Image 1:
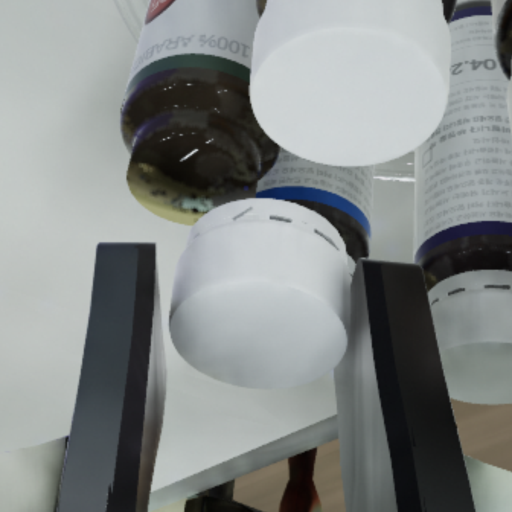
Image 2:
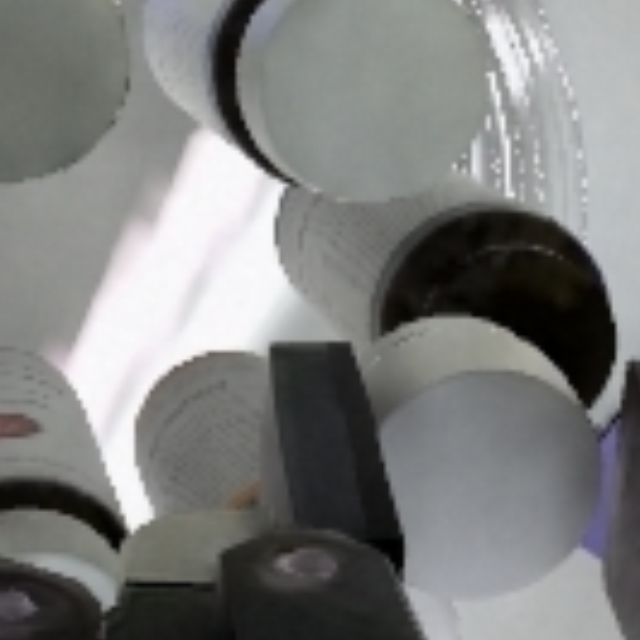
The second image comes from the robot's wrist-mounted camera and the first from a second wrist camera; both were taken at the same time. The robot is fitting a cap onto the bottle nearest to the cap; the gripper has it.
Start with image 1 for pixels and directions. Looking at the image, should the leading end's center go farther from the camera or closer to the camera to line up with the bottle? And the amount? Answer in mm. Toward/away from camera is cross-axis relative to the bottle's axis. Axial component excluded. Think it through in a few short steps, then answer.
Image 1: leading end at (265, 255), bottle at (190, 187)
Image 2: leading end at (442, 423), bottle at (525, 348)
Let g be the gap along the axis, d the offset away from image 1's camera, and s the offset to the right in image 1
s ≈ 11.2 mm
In image 1 it looks 6.8 mm out along the axis: 0.78 g + 0.62 d - 0.04 s = 6.8
In image 2 it looks 9.8 mm across the axis (down is positive): -0.83 d + 0.55 s = 9.8
Solving: g = 12.8 mm, d = -4.4 mm
Answer: 4.4 mm farther

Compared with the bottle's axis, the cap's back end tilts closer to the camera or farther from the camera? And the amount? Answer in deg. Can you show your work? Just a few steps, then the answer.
If it were straight, the cap would be seen about 55° from end-on
It's seen about 48° from end-on
Its back end leans 55 - 48 = 7° closer to the camera, so its leading end points farther from the camera
Answer: 7 deg closer

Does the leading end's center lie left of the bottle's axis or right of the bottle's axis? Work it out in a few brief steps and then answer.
Leading end at (265, 255), bottle at (190, 187)
Gap along the axis ≈ 12.5 mm
Pushed straight on, it lands at (274, 180)
Its miss has a component of 81.9 px right
Scale that way ≈ 7.28 px/mm
Offset = 81.9 / 7.28 = 11.2 mm
Answer: Right

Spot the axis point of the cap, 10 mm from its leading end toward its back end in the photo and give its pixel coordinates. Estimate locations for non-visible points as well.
(259, 317)

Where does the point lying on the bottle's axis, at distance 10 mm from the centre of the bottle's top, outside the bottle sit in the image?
(179, 245)

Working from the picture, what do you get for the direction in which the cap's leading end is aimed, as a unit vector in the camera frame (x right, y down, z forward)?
[0.11, -0.74, 0.66]

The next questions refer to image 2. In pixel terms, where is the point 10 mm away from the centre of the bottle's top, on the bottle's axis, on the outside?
(558, 372)

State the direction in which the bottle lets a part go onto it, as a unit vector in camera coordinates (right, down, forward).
[-0.13, -0.17, 0.98]

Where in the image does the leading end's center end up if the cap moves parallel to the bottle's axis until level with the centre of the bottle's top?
(407, 389)
